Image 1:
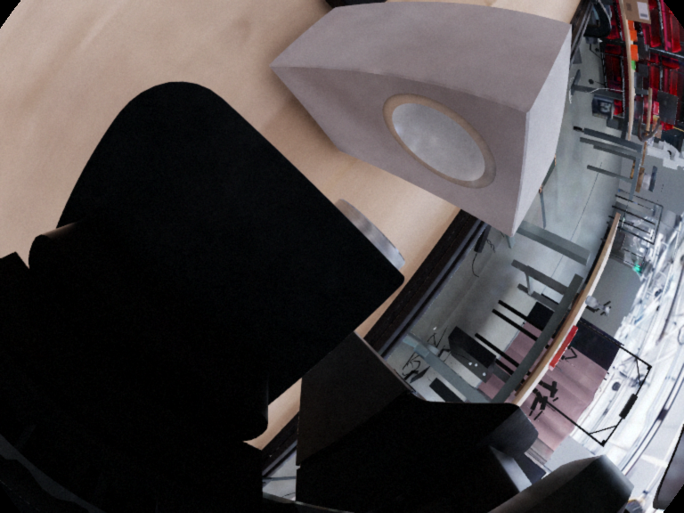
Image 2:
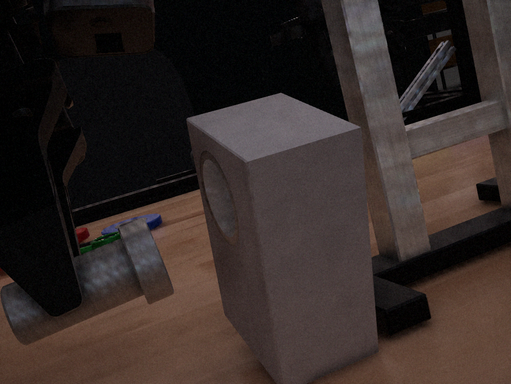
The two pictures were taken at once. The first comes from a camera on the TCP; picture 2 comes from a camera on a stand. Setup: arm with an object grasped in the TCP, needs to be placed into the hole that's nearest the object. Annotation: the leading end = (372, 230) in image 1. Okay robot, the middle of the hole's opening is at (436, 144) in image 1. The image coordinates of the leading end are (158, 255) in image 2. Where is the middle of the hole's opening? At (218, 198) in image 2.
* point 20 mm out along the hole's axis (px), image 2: (170, 213)
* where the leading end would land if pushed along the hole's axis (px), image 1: (424, 161)
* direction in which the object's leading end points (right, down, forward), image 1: [0.70, -0.71, -0.03]
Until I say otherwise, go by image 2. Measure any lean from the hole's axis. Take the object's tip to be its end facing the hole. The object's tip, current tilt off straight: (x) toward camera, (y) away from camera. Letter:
x
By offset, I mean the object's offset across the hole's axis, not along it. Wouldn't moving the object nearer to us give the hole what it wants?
No
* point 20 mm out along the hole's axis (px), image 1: (398, 195)
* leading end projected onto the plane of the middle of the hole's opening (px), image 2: (234, 229)
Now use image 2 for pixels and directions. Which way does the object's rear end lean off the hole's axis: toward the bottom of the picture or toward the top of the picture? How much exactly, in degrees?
4.2 degrees down
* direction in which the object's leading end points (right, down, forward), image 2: [0.90, -0.37, 0.22]
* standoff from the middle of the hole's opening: 30.3 mm
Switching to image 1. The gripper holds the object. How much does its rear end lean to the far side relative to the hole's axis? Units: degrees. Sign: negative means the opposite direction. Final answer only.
0.5
